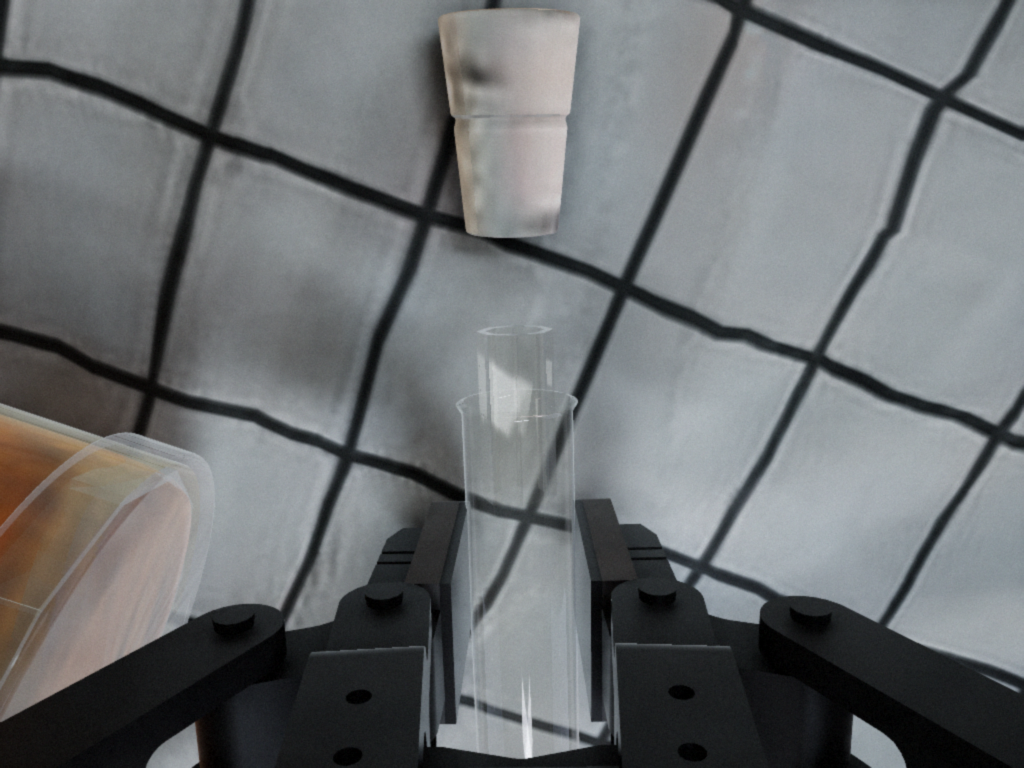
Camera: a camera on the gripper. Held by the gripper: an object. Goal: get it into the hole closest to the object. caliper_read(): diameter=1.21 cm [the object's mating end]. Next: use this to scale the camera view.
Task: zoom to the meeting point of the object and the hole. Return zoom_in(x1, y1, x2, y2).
zoom_in(220, 140, 710, 630)
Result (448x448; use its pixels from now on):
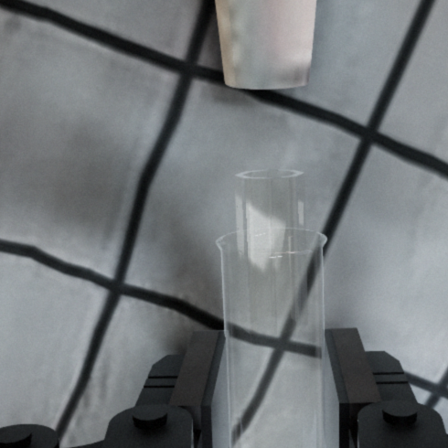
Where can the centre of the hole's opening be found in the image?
(266, 83)
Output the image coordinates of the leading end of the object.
(269, 173)
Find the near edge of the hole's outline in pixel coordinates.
(267, 89)
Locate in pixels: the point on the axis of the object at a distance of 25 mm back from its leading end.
(273, 303)
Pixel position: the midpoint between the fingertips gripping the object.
(276, 389)
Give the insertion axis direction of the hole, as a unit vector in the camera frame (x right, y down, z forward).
[-0.02, -0.95, -0.30]
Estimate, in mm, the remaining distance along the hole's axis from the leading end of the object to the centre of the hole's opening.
17 mm
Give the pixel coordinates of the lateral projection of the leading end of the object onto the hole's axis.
(268, 176)
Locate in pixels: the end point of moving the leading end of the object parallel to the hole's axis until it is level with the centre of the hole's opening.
(268, 82)
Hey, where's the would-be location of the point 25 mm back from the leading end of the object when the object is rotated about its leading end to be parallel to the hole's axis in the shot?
(271, 298)
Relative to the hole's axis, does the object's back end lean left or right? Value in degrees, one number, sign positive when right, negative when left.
1
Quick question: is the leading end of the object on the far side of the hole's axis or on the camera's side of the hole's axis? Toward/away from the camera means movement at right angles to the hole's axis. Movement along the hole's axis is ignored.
far side
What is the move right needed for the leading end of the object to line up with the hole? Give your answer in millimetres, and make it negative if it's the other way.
0
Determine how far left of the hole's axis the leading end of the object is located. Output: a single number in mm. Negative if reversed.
0
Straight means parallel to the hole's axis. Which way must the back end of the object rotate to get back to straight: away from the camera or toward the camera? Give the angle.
Away from the camera, 6°
